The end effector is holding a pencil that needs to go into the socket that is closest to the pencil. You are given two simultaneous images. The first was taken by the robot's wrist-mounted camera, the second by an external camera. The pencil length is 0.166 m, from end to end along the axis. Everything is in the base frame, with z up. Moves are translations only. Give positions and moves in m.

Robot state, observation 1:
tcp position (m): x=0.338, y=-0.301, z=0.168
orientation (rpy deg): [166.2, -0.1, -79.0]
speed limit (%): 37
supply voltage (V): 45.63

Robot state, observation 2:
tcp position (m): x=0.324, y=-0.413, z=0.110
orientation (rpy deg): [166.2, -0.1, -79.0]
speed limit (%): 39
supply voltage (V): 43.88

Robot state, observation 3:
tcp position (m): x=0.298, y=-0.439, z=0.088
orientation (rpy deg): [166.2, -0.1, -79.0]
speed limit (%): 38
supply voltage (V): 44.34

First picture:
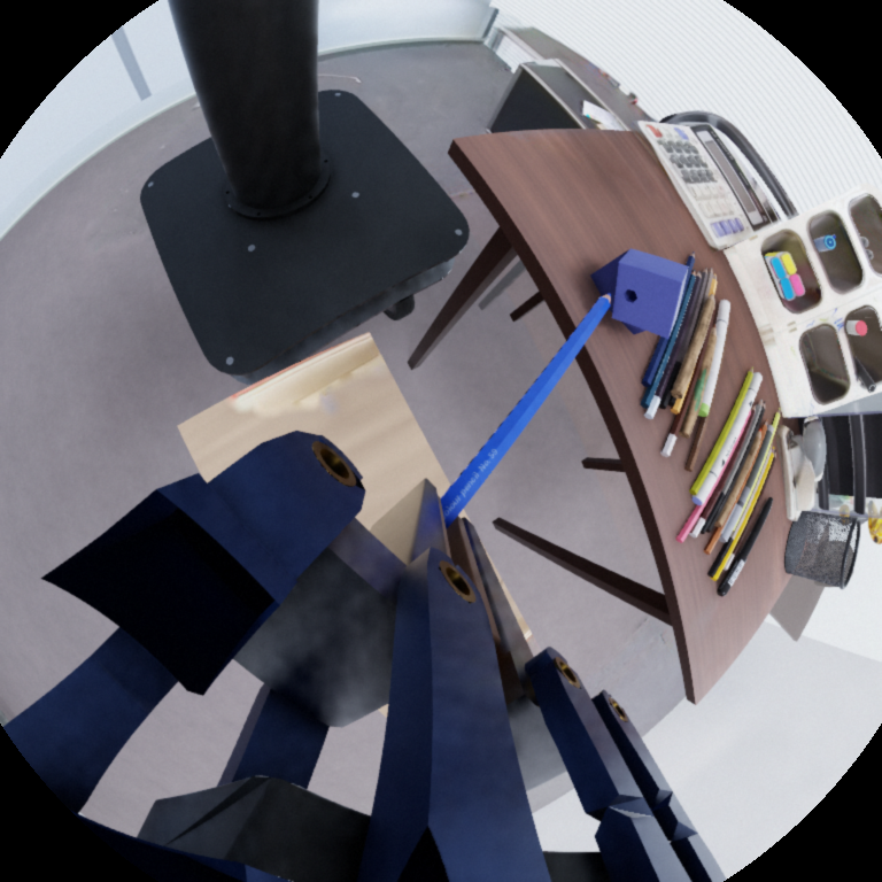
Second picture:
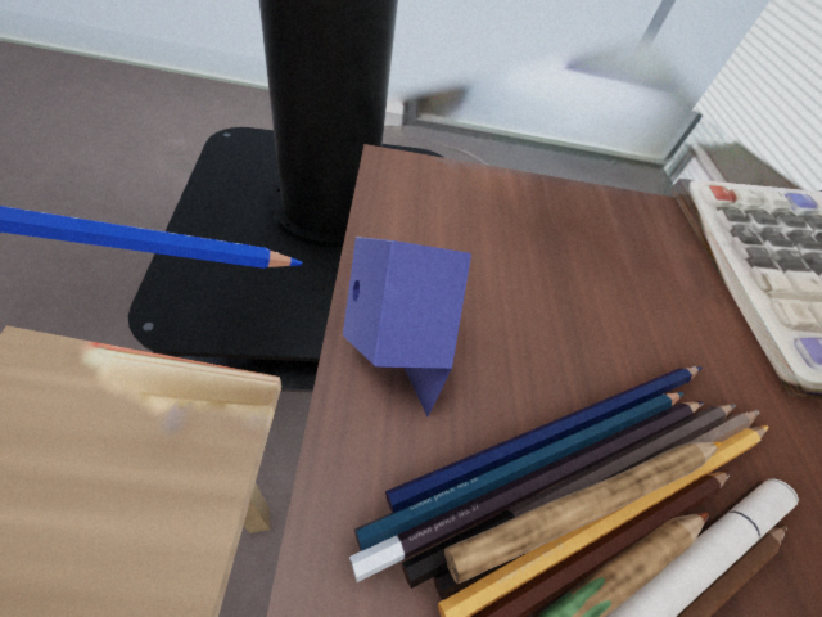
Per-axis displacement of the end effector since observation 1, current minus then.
x=-0.040, y=-0.138, z=-0.080
